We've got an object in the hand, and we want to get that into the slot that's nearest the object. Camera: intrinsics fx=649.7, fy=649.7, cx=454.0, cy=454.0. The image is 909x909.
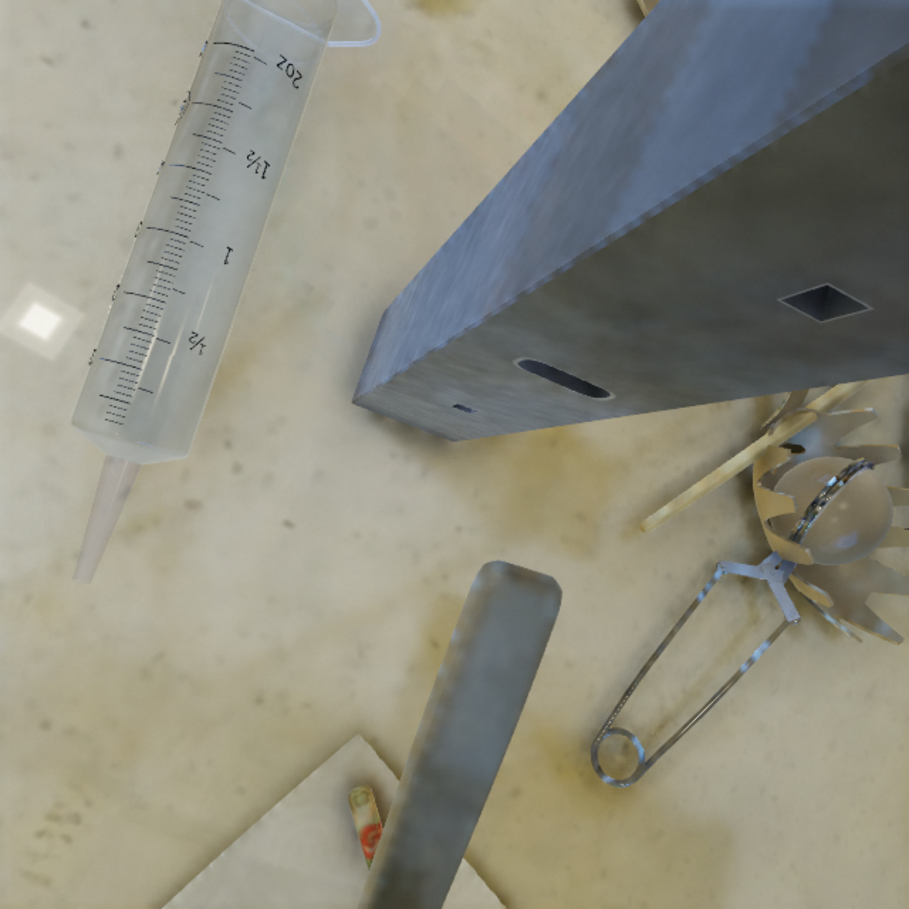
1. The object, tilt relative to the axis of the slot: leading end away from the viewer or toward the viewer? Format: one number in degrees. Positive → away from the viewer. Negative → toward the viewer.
-9.2

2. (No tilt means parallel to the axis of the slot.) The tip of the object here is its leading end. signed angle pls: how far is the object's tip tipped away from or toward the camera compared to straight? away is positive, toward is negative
-9.2°

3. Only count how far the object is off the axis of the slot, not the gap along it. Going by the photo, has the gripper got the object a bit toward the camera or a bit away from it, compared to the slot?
A bit toward the camera, 6.0 mm.

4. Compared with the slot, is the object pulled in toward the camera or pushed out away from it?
Pulled in

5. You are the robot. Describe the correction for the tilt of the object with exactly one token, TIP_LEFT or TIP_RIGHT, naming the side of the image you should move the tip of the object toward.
TIP_LEFT

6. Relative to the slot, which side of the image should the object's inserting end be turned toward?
Left

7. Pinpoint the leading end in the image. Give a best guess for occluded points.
[526, 569]

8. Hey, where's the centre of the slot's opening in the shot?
[564, 379]

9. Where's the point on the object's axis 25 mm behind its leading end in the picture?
[469, 718]

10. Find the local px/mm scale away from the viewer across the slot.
1.7

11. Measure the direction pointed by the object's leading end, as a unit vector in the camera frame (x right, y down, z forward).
[0.35, -0.94, -0.04]

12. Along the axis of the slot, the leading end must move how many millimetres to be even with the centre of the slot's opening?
32.3 mm

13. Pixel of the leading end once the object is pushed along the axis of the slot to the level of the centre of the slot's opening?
[586, 374]

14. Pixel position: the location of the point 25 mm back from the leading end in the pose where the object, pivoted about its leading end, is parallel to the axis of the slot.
[477, 731]
